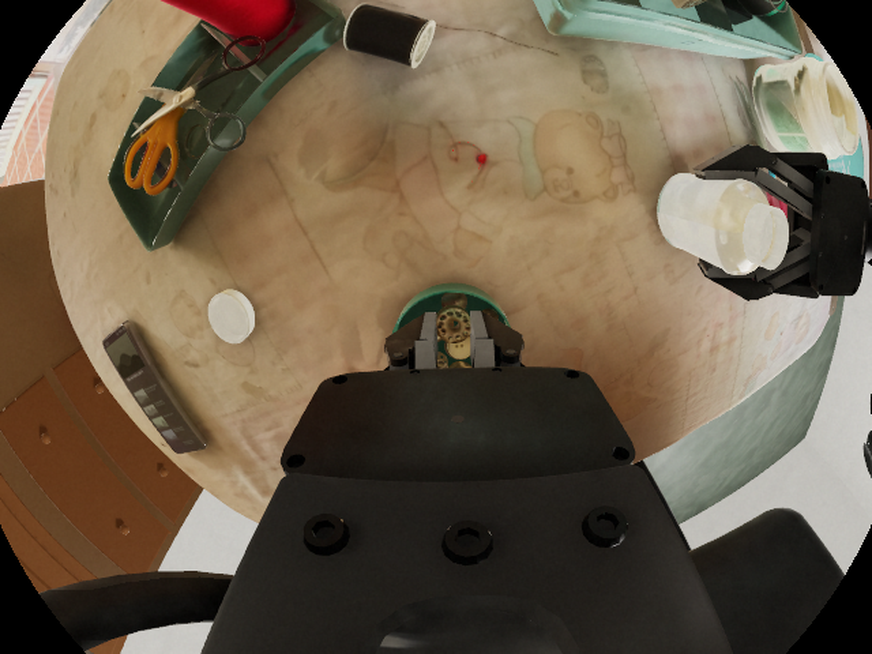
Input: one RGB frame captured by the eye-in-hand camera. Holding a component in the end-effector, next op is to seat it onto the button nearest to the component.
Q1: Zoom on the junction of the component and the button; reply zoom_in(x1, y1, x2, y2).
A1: zoom_in(380, 220, 520, 360)
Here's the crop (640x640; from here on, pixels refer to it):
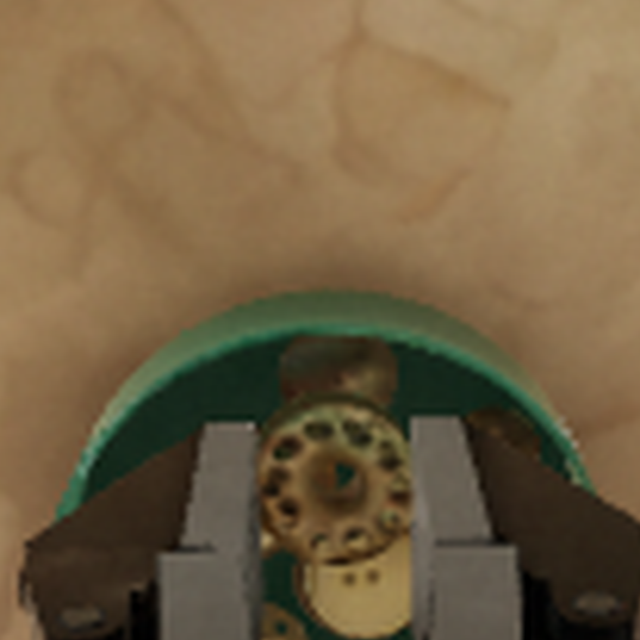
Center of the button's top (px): [338, 379]
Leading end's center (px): [331, 466]
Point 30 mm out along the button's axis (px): [346, 458]
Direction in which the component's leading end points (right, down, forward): [0.04, -0.26, 0.96]
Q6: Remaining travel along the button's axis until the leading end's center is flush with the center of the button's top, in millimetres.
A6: Unclear at this size: roughly 16 to 40 mm. A closer look would settle it.
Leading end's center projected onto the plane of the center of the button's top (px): [324, 376]
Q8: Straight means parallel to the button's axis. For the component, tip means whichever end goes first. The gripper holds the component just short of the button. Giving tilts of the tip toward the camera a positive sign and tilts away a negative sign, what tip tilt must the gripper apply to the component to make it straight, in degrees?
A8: +9°
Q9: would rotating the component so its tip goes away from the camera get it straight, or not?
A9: no
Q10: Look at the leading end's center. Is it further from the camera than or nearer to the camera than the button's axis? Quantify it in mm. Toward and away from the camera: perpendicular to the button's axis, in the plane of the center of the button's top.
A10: 0.7 mm nearer
